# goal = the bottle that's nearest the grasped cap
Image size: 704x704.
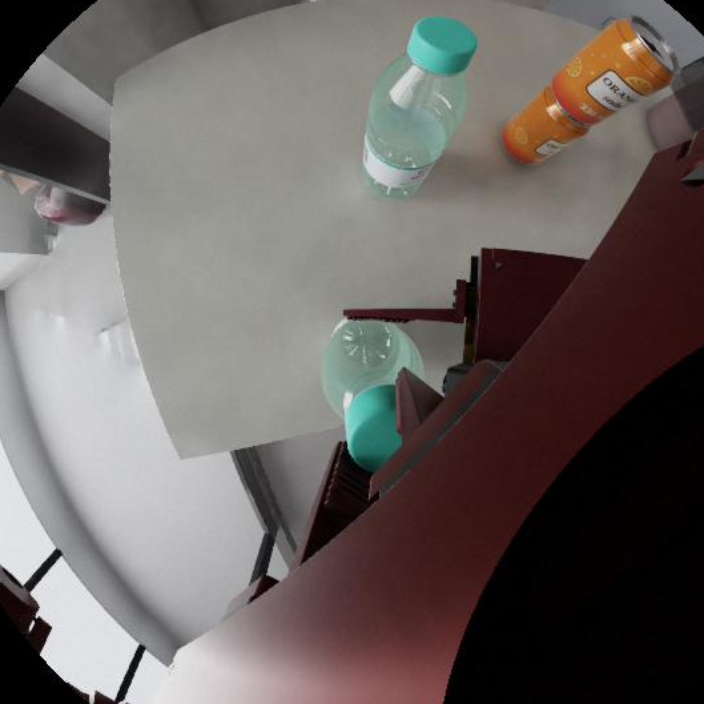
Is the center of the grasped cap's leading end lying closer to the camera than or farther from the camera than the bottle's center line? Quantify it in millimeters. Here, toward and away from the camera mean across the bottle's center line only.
farther, 2 mm
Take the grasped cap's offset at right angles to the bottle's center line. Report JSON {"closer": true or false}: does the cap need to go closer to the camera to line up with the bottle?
{"closer": true}
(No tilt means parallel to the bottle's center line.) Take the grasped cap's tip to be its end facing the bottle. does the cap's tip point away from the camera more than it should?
no
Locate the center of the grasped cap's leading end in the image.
(385, 419)
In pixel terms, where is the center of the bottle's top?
(381, 405)
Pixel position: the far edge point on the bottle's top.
(390, 437)
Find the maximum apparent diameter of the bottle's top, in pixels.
75 px
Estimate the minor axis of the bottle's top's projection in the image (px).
70 px
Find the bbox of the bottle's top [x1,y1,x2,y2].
[343, 368, 417, 438]
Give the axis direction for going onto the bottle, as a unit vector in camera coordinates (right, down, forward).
[-0.10, -0.19, 0.98]
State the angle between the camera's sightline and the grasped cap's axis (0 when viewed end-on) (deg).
34°
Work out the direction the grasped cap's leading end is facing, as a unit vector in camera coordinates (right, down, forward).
[-0.12, -0.37, 0.92]
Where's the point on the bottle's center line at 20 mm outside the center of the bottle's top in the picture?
(386, 422)
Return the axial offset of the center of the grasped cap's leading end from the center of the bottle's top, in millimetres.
12 mm
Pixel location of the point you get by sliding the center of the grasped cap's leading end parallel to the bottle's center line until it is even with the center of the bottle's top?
(382, 409)
